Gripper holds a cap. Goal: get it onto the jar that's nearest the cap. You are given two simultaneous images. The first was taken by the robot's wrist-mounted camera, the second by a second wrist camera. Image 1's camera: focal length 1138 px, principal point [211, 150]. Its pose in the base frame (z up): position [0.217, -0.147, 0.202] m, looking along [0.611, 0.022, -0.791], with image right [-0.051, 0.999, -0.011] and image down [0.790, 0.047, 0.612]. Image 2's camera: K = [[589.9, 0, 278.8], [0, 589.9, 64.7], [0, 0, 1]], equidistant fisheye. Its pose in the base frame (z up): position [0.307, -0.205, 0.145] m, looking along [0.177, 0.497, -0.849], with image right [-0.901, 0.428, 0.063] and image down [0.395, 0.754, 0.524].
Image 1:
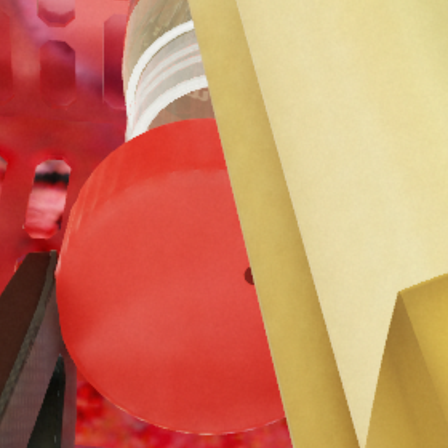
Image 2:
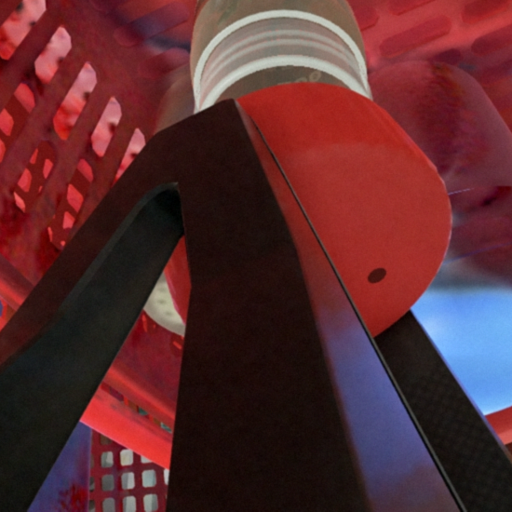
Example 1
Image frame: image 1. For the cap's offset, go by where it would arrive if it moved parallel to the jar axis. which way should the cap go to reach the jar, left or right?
right
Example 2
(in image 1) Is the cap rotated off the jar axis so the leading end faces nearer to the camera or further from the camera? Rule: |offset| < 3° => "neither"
Further
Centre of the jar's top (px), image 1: [233, 163]
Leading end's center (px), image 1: [211, 253]
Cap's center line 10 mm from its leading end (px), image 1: [208, 286]
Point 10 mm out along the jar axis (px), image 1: [234, 203]
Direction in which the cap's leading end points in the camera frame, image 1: [0.03, -0.37, 0.93]
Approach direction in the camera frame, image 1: [0.01, -0.61, 0.79]
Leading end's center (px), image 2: [287, 204]
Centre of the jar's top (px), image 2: [286, 135]
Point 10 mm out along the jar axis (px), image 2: [290, 170]
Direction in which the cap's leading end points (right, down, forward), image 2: [-0.29, -0.37, 0.88]
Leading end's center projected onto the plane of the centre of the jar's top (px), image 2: [279, 122]
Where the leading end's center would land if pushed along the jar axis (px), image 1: [212, 161]
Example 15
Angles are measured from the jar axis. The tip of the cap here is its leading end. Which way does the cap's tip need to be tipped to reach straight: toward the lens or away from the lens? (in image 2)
Toward the lens, by 7°.
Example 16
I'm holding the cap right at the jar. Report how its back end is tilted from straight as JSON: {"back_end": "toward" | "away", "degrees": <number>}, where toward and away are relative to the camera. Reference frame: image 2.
{"back_end": "toward", "degrees": 7}
